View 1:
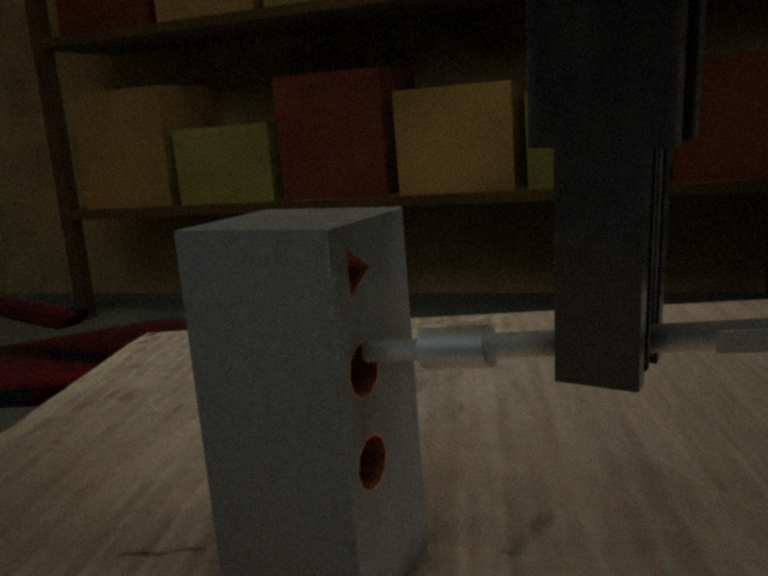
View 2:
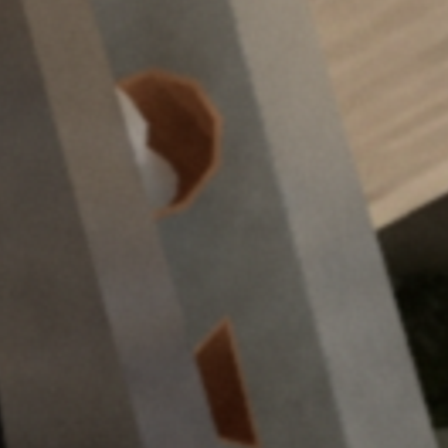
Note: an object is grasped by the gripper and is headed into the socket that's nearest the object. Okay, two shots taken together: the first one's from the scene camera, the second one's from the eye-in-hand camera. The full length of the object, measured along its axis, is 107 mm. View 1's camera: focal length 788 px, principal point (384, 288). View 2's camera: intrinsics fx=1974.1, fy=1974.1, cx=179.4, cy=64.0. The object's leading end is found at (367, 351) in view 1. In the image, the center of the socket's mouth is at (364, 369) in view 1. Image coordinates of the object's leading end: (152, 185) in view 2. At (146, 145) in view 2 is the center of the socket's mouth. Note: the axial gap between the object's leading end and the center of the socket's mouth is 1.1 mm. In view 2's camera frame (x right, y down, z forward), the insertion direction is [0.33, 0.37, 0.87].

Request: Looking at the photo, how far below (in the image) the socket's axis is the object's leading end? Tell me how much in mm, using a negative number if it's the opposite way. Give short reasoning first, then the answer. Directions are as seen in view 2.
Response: Leading end at (152, 185), socket at (146, 145)
Gap along the axis ≈ 1.1 mm
Pushed straight in, it lands at (156, 189)
Its miss has a component of 45.3 px toward the bottom of the picture
Scale that way ≈ 10.92 px/mm
Offset = 45.3 / 10.92 = 4.1 mm
=> 4.1
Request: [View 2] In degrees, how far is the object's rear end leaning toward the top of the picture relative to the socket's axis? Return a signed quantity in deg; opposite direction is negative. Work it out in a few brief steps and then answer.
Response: Leading end at (152, 185)
10 mm back along its center line: (114, 158)
If it were straight, that would be at (109, 146)
The difference has a component of 12.5 px toward the bottom of the picture
At about 11.63 px/mm, that's 12.5 / 11.63 = 1.1 mm
Its rear end leans asin(1.1 / 10) = 6° that way, so its leading end points toward the top of the picture
=> -6
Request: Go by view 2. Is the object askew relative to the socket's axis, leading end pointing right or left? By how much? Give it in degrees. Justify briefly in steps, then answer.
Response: Leading end at (152, 185)
10 mm back along its center line: (114, 158)
If it were straight, that would be at (109, 146)
The difference has a component of 5.3 px right
At about 11.64 px/mm, that's 5.3 / 11.64 = 0.5 mm
Its rear end leans asin(0.5 / 10) = 3° that way, so its leading end points left
=> 3° left
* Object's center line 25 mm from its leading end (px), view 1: (467, 347)
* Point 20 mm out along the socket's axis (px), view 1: (444, 376)
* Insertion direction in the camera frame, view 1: [-0.88, -0.03, 0.47]
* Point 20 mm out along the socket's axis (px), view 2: (57, 60)
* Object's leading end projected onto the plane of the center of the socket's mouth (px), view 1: (363, 351)
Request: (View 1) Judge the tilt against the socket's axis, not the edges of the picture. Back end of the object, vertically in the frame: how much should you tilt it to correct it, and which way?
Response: 6°, down
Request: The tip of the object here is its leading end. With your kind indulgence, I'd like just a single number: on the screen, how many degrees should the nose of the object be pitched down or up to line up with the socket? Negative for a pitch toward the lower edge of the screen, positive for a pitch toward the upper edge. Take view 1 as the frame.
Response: +6°
